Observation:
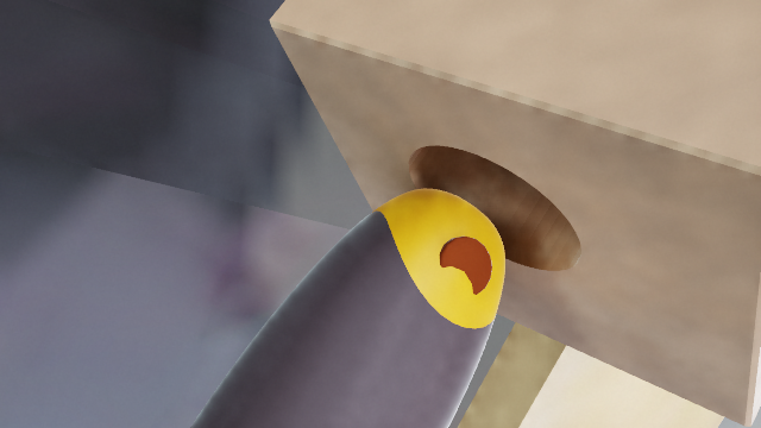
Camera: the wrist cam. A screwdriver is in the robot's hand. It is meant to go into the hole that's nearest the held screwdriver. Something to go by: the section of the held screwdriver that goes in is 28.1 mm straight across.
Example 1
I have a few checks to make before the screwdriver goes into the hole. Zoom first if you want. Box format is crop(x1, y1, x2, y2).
crop(260, 8, 680, 428)
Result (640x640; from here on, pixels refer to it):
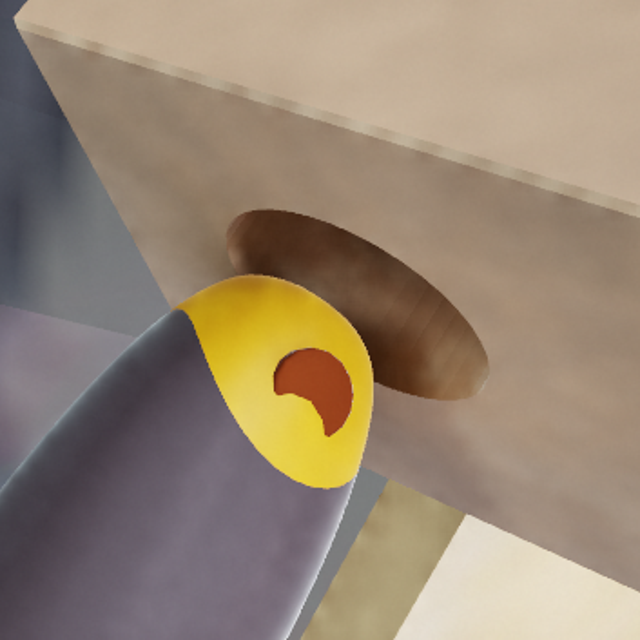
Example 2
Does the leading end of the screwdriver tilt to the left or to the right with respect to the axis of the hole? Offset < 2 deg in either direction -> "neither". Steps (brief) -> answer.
Leading end at [310, 310]
30 mm back along its center line: [144, 561]
If it were straight, that would be at [145, 561]
The difference has a component of 0.5 px to the left
At about 10.84 px/mm, that's 0.5 / 10.84 = 0.0 mm
Its back end leans asin(0.0 / 30) = 0° that way
Answer: neither
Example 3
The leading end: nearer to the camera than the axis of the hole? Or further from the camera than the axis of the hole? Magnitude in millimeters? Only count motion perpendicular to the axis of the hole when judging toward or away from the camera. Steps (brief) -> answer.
Leading end at [310, 310], hole at [352, 309]
Gap along the axis ≈ 0.4 mm
Pushed straight in, it lands at [312, 307]
Its miss has a component of 20.7 px further from the camera
Scale that way ≈ 3.99 px/mm
Offset = 20.7 / 3.99 = 5.2 mm
Answer: 5.2 mm further
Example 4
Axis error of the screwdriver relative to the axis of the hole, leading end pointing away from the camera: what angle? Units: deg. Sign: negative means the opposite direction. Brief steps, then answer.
Leading end at [310, 310]
30 mm back along its center line: [144, 561]
If it were straight, that would be at [145, 561]
The difference has a component of 0.5 px further from the camera
At about 1.85 px/mm, that's 0.5 / 1.85 = 0.3 mm
Its back end leans asin(0.3 / 30) = 1° that way, so its leading end points nearer to the camera
Answer: -1
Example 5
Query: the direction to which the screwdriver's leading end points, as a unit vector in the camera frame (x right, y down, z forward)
[0.54, -0.78, 0.32]
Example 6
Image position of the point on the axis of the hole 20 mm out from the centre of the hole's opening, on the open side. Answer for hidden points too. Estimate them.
[243, 478]
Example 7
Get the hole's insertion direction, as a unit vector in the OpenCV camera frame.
[0.54, -0.77, 0.33]
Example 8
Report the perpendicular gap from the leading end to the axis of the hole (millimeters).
6.2
